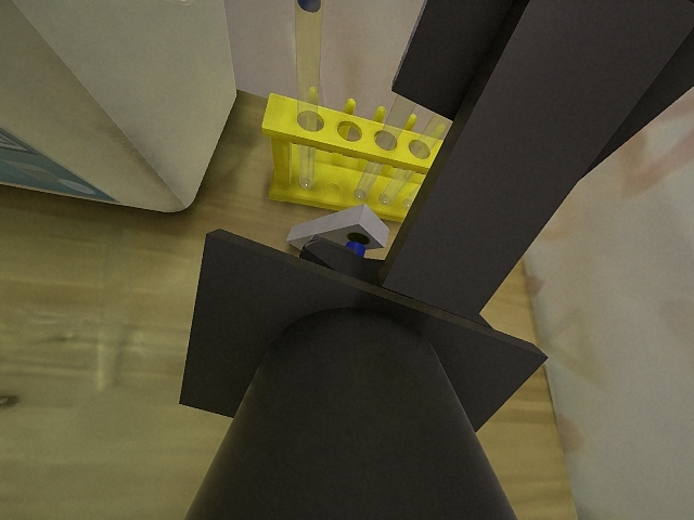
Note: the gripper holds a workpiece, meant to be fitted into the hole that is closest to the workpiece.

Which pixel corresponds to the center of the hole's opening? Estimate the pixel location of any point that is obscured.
x=358, y=238
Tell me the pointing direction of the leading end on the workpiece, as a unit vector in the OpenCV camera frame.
[0.27, -0.92, 0.28]
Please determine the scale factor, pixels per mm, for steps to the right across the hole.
1.3
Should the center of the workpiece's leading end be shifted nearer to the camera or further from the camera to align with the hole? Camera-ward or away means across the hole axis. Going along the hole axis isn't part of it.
Nearer
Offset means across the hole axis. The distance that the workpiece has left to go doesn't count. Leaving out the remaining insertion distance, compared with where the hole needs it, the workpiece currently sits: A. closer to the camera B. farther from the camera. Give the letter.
B
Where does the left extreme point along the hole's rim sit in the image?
x=347, y=235
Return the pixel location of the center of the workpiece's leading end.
x=356, y=245
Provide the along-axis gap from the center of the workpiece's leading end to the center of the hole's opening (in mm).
4.0 mm
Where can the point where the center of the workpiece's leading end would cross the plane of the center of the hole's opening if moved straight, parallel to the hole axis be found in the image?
x=357, y=241
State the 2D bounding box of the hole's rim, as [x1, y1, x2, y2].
[347, 232, 369, 244]
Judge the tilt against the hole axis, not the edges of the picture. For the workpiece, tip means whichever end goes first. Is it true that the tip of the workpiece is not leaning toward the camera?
No
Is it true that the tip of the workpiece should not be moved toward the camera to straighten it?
Yes
